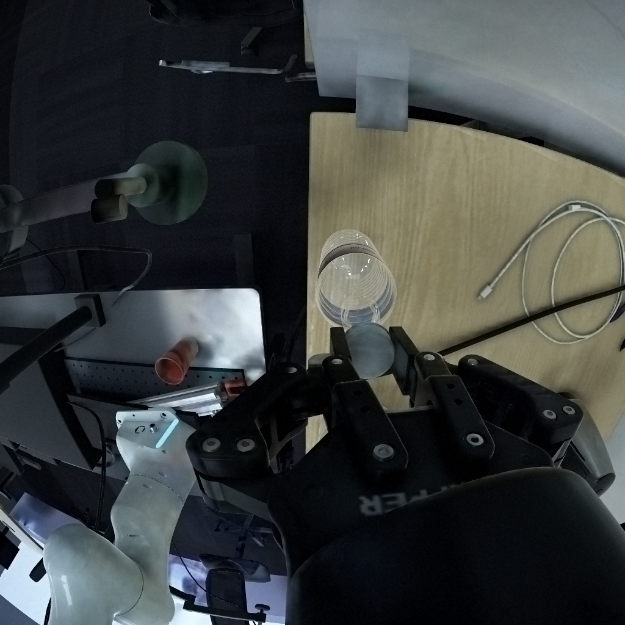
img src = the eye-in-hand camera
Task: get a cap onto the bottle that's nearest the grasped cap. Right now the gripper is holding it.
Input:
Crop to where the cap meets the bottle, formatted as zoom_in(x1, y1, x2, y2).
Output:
zoom_in(290, 250, 420, 380)
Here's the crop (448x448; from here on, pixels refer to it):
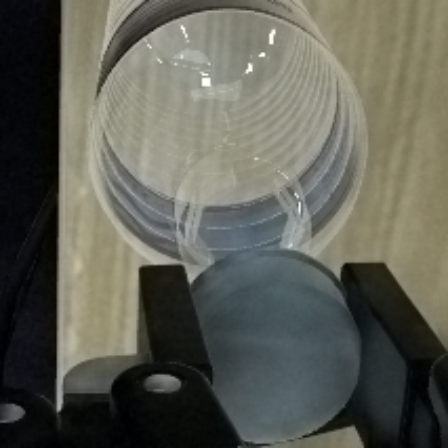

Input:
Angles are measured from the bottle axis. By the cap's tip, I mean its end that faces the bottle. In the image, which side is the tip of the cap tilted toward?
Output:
Left

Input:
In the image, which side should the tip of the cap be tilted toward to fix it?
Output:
Right

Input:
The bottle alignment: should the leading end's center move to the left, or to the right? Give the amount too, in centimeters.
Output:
Left, 0.01 cm
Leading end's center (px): (262, 332)
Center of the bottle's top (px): (244, 236)
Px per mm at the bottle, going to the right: 5.4
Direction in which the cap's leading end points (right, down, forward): [-0.01, -0.34, 0.94]
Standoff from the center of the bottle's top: 3.60 cm
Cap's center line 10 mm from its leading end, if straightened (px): (268, 365)
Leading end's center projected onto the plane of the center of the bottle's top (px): (245, 237)
